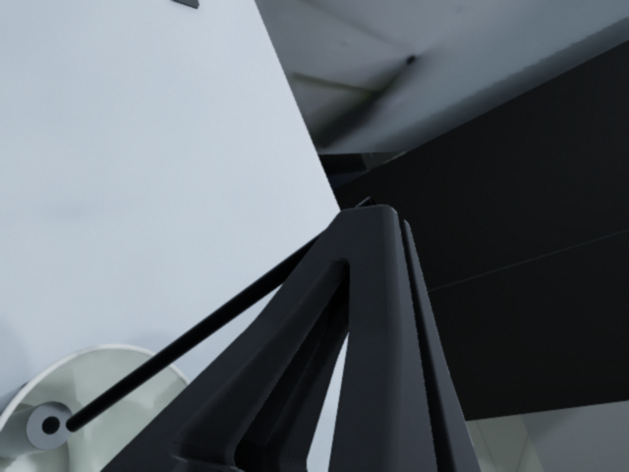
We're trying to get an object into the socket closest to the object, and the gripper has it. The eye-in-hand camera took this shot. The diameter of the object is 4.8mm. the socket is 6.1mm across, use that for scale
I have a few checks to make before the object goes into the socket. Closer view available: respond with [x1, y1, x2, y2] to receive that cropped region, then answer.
[10, 312, 170, 472]
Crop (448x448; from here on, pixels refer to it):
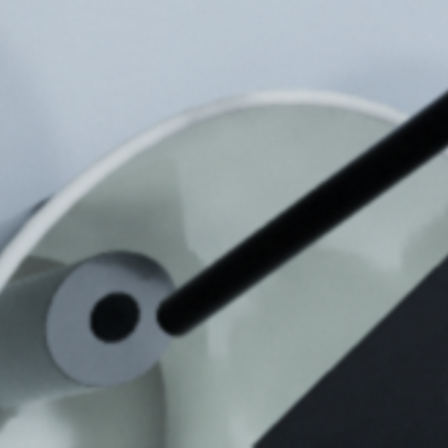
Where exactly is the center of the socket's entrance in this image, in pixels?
[115, 317]
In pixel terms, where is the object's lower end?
[176, 315]
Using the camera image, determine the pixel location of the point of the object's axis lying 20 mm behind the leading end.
[287, 235]
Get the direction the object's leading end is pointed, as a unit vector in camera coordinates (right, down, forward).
[-0.76, 0.56, 0.31]
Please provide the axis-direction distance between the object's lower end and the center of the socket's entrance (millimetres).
29
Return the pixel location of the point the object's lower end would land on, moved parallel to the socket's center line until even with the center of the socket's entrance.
[68, 342]
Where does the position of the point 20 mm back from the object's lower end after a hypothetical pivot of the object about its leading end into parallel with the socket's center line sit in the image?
[266, 294]
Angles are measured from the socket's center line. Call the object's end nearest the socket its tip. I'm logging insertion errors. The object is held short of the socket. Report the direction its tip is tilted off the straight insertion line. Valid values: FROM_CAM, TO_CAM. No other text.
TO_CAM
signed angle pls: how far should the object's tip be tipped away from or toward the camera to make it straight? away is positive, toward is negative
+11°
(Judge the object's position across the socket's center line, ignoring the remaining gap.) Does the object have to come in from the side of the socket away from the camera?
No
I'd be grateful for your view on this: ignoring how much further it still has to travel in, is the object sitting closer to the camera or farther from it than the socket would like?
closer
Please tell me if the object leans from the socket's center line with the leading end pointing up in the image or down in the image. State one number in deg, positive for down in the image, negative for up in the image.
16
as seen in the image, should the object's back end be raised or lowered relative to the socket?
it should be lowered.
